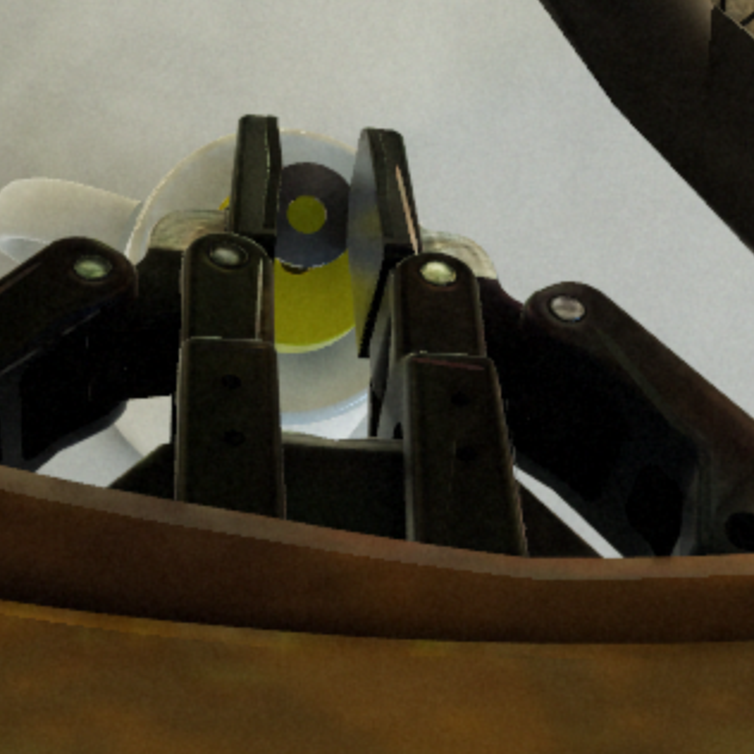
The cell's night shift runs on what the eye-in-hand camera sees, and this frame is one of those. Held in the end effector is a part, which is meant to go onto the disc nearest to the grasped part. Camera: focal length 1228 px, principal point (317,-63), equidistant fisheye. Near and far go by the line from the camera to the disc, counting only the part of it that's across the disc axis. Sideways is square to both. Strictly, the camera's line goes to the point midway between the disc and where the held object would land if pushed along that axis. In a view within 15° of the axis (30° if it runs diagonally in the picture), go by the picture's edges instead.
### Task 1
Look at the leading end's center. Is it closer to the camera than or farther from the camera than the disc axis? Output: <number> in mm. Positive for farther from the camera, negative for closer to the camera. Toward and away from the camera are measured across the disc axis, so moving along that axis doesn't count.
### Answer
0.5

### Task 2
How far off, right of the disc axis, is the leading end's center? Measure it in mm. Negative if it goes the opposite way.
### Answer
-2.5

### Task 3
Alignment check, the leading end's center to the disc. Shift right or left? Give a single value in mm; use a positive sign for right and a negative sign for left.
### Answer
2.5

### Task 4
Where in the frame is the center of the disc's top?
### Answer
(297,255)

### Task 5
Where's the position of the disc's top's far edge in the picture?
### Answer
(342,181)

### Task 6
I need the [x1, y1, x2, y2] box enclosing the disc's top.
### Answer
[205, 168, 386, 345]

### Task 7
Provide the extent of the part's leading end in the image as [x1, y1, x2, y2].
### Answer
[252, 165, 357, 267]

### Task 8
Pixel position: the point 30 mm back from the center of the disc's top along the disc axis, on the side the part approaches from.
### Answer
(321,217)

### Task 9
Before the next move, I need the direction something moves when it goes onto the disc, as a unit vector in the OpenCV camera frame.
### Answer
[-0.16, 0.46, 0.87]

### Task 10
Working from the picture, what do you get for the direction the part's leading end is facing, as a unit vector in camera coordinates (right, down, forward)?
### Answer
[-0.12, 0.40, 0.91]

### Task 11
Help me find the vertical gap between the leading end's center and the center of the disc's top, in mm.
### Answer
24.1

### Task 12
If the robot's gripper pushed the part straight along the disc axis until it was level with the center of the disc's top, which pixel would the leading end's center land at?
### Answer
(287,246)
